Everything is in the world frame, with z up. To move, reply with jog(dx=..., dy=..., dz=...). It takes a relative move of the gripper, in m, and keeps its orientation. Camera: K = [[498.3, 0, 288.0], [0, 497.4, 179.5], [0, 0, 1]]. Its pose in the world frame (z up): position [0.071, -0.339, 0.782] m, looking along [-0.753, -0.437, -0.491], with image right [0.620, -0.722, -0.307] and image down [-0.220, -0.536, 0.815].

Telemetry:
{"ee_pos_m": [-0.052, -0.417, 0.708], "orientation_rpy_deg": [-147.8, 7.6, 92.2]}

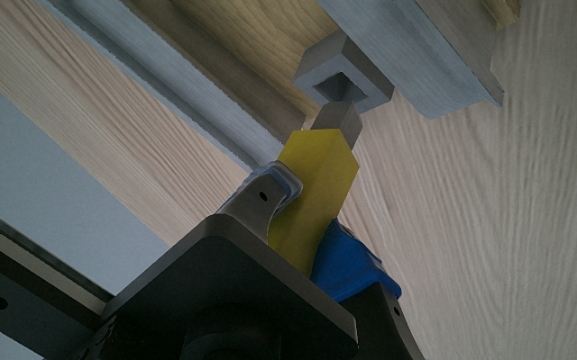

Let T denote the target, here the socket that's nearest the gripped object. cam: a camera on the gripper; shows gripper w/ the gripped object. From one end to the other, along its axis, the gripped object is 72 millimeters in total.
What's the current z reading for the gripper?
0.708 m
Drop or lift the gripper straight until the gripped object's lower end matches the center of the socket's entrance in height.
jog(dx=0.000, dy=0.000, dz=-0.011)
